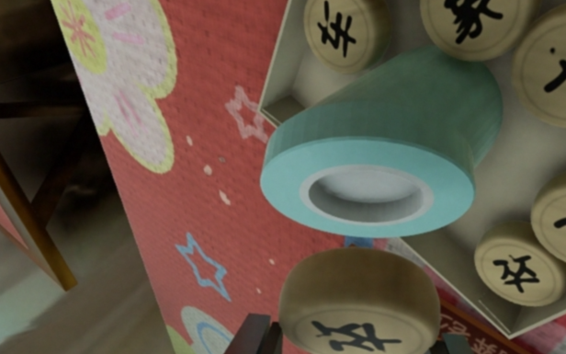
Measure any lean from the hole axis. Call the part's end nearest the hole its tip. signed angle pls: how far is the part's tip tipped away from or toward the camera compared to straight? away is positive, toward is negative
+13°
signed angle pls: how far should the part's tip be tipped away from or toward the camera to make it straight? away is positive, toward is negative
-13°
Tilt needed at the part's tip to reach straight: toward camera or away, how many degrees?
Toward, 13°
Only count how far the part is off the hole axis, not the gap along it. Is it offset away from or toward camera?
Toward
